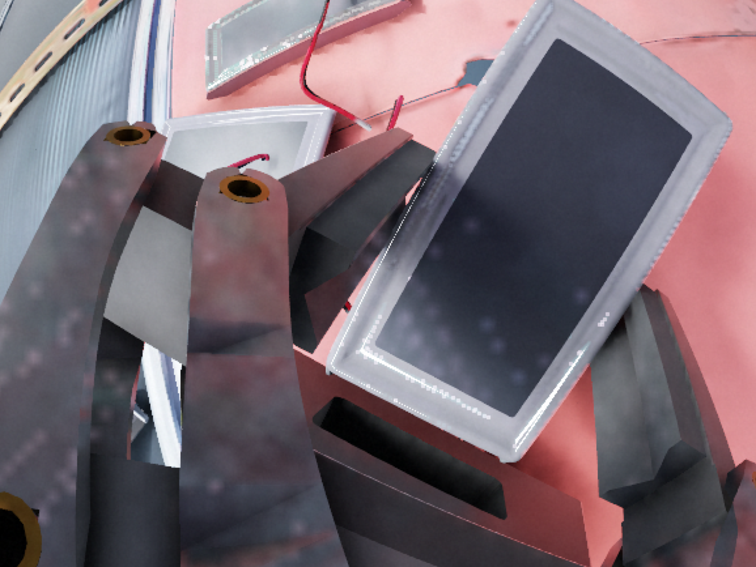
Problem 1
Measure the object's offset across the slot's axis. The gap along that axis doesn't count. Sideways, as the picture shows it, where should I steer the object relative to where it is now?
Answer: Further right
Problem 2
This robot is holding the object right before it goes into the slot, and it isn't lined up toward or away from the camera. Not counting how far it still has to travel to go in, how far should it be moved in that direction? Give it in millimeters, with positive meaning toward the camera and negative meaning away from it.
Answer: +5 mm
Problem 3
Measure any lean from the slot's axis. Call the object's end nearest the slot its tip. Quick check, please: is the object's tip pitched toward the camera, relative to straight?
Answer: Yes
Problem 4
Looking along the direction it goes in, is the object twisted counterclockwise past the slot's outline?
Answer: Yes.
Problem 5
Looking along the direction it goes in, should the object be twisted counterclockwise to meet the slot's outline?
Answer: No.
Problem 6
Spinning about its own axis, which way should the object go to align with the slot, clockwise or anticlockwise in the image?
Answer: It should go clockwise.
